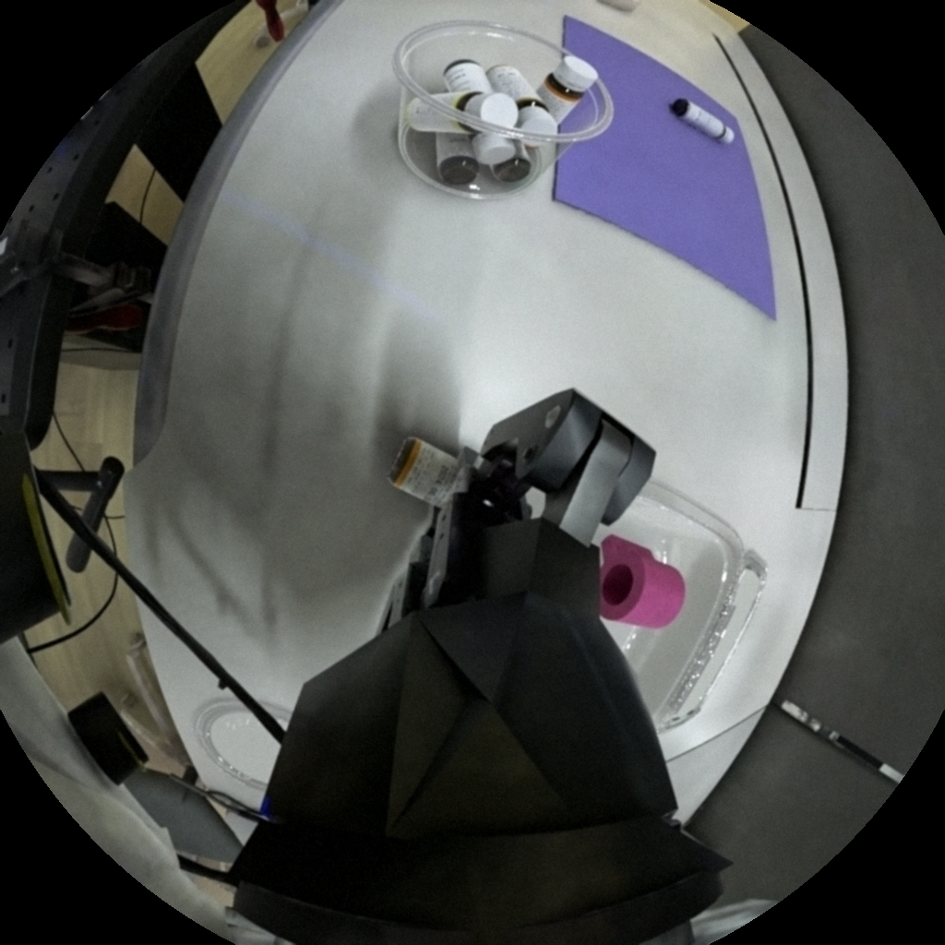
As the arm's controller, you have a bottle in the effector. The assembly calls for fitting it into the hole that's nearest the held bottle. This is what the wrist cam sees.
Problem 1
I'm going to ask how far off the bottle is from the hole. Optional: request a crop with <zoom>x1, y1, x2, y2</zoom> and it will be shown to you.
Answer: <zoom>360, 370, 720, 730</zoom>
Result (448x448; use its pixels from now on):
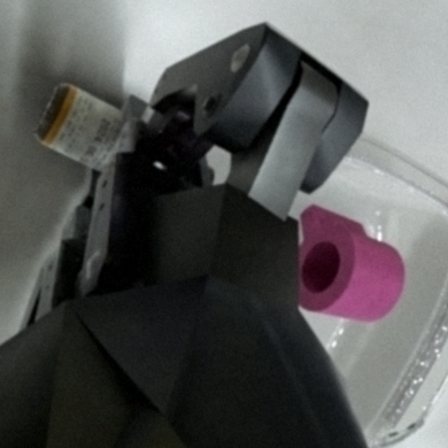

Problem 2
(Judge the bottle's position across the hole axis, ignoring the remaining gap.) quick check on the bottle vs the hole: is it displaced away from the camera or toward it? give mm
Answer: away from the camera, 8.7 mm

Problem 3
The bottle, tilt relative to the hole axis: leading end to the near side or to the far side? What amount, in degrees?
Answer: 0.6° to the far side

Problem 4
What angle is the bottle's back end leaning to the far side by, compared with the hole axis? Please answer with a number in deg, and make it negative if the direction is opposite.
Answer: -0.6

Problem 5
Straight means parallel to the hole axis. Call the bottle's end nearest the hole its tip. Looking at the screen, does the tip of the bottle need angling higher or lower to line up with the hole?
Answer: Higher

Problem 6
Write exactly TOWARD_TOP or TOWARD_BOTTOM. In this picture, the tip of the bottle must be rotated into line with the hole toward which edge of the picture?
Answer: TOWARD_TOP

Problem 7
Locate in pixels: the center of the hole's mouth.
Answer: (320, 266)

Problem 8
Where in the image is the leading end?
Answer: (201, 186)

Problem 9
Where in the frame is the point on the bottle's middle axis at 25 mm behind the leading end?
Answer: (149, 160)

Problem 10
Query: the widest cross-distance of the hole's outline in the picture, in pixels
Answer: 54

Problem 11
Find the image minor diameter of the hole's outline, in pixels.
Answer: 36

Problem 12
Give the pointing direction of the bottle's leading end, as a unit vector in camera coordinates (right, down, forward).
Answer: [0.85, 0.44, 0.27]

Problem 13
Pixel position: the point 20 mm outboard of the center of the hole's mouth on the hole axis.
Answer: (289, 257)

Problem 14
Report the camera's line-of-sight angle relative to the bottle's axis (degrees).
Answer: 63.9

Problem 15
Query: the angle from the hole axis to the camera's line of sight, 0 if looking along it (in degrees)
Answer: 46.6

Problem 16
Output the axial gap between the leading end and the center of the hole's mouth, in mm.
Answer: 69.4
